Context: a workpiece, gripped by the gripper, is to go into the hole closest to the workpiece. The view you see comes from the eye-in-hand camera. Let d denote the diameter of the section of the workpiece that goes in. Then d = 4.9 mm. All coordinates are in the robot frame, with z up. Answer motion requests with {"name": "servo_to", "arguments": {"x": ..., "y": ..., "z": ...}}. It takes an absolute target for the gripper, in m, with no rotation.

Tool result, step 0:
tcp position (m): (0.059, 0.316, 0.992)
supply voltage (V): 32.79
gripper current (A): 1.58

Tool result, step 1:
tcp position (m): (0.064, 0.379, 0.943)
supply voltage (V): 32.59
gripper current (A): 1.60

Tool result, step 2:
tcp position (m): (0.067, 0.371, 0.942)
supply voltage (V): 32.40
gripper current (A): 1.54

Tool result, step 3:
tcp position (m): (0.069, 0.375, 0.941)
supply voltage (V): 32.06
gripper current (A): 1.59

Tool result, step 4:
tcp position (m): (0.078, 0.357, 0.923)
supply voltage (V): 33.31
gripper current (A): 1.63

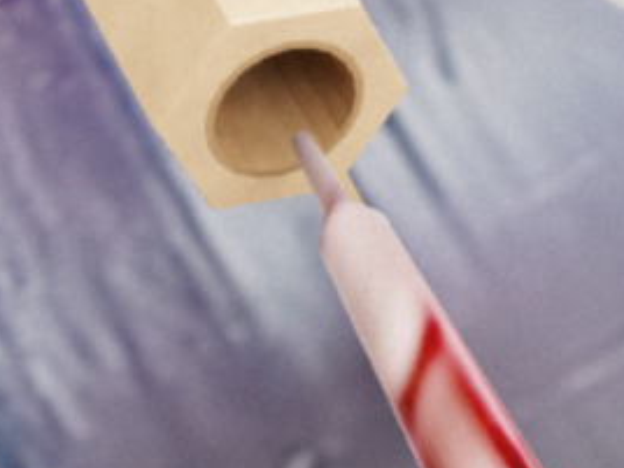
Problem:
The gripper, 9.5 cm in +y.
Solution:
{"name": "servo_to", "arguments": {"x": 0.078, "y": 0.452, "z": 0.923}}

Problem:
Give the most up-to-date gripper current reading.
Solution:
1.63 A

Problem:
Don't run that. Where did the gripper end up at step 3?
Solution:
(0.069, 0.375, 0.941)

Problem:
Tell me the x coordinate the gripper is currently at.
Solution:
0.078
